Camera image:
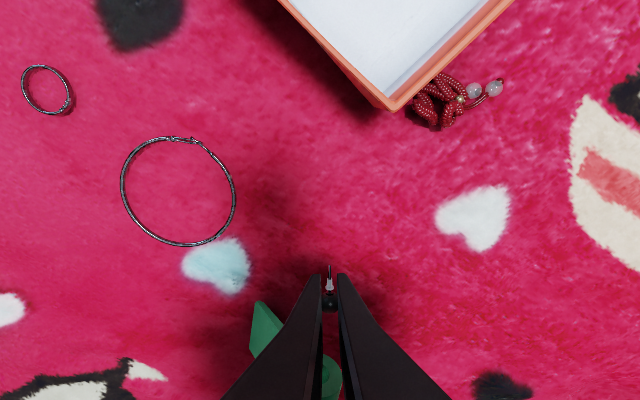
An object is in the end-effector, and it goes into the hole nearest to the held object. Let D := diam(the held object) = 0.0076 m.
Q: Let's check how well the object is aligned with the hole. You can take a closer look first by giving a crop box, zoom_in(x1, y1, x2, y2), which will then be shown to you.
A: zoom_in(260, 230, 430, 400)
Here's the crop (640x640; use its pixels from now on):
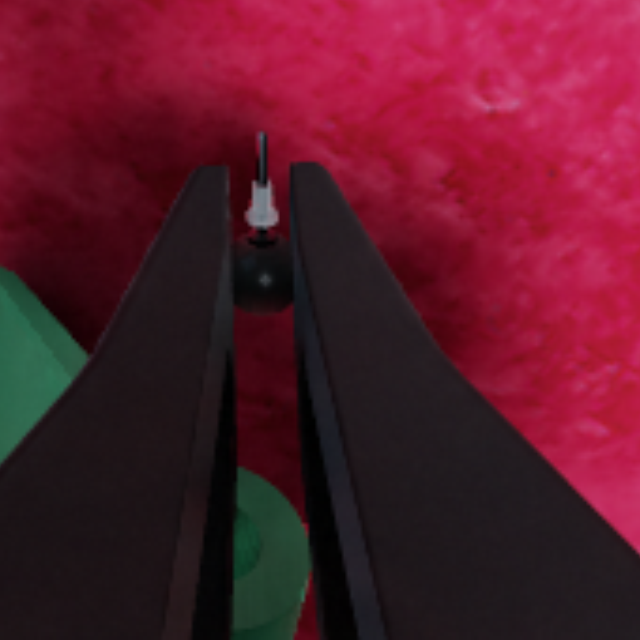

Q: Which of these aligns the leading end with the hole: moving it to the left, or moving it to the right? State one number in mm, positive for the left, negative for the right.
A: 0

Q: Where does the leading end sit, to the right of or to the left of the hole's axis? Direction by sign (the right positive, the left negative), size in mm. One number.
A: 0

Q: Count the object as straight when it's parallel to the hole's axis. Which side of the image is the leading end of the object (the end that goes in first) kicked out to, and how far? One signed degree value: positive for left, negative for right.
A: -11°

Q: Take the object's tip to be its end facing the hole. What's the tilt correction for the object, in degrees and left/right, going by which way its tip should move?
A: 11° left

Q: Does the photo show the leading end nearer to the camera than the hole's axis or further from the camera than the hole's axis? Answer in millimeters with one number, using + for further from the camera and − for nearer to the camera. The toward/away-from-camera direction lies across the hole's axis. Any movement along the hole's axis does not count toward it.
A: 0

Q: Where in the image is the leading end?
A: (262, 308)

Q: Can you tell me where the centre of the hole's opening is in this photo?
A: (214, 538)

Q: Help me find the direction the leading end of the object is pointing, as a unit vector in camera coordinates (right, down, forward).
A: [0.01, 0.97, 0.25]

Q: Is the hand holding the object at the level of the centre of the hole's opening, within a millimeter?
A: No

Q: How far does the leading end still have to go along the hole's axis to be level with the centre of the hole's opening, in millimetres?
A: 28 mm

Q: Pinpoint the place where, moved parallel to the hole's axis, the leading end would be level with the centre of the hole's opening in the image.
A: (210, 535)

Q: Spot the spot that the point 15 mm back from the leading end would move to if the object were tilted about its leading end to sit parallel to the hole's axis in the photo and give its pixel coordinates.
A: (293, 171)
